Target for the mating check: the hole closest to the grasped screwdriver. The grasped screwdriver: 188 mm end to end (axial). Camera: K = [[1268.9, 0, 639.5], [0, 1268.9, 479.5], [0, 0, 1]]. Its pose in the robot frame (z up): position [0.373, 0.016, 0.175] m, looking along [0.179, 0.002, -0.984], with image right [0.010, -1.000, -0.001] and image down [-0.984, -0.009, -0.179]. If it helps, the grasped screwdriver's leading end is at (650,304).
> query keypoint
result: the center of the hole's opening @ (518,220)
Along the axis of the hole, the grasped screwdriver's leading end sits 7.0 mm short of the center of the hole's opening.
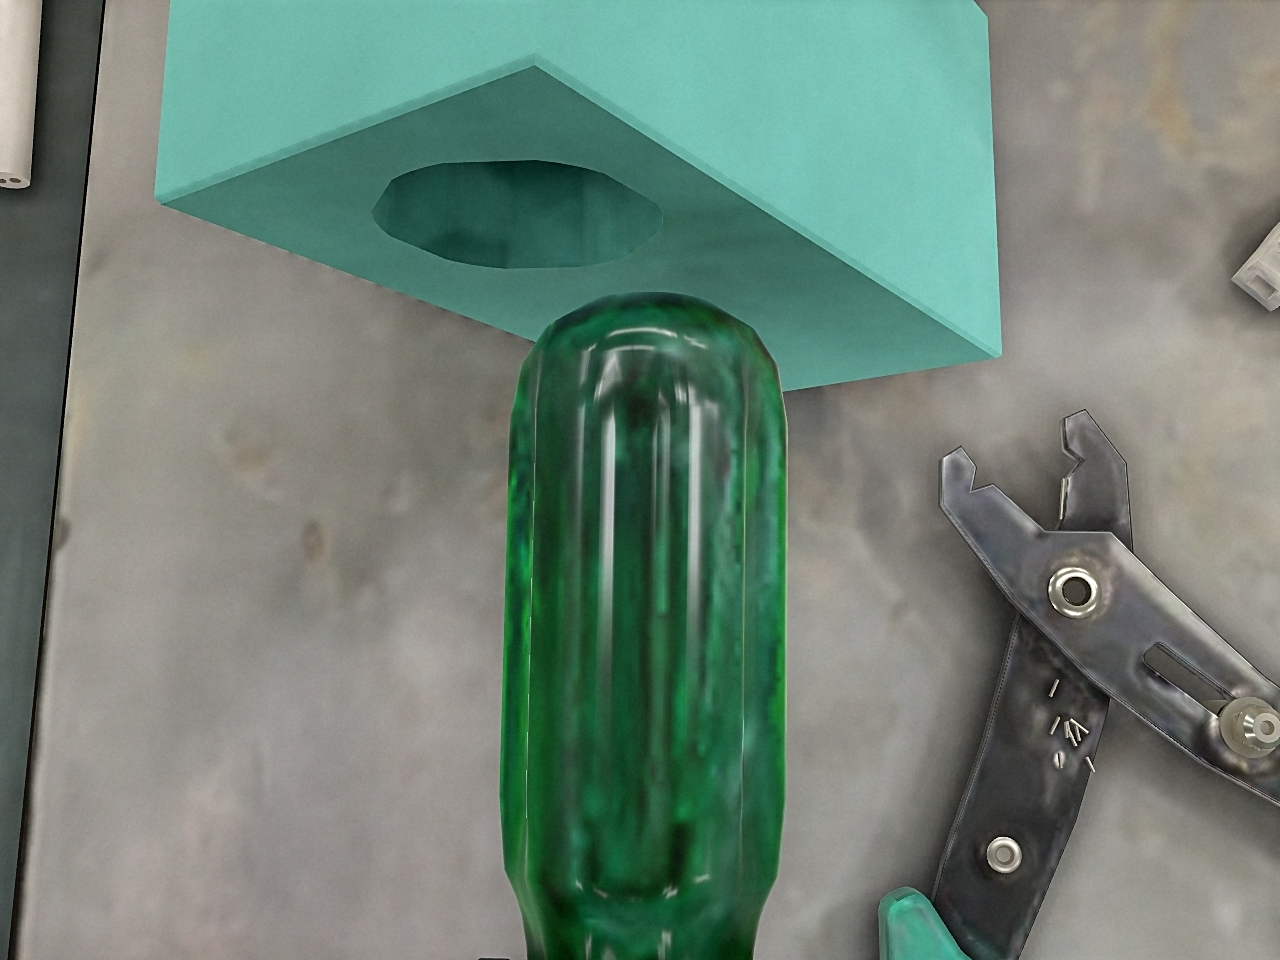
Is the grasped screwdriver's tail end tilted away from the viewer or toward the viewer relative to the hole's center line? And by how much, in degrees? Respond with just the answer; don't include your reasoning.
1° away

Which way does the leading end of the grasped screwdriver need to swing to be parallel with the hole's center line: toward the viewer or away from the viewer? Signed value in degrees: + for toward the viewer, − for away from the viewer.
-1

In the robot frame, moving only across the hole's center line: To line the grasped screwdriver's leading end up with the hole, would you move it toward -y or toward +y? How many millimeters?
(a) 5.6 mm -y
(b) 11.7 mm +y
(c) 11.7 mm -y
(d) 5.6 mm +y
b

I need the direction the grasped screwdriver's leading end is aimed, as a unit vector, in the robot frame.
[1.00, -0.01, 0.01]

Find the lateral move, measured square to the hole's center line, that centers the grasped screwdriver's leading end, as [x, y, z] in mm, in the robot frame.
[0.0, 11.7, 1.8]

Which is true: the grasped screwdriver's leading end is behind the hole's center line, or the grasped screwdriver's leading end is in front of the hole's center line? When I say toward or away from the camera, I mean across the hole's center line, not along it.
behind

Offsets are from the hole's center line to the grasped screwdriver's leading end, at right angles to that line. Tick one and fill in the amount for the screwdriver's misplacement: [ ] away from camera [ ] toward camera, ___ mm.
Away from camera, 1.2 mm

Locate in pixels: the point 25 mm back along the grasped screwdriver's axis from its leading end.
(646,588)

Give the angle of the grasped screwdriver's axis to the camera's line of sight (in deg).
72

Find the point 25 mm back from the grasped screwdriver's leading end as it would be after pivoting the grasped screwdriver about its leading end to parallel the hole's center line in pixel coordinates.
(648,587)

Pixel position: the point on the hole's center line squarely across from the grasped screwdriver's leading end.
(516,296)

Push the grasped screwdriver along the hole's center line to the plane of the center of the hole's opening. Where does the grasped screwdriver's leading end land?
(651,229)

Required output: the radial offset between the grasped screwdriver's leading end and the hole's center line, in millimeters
11.8
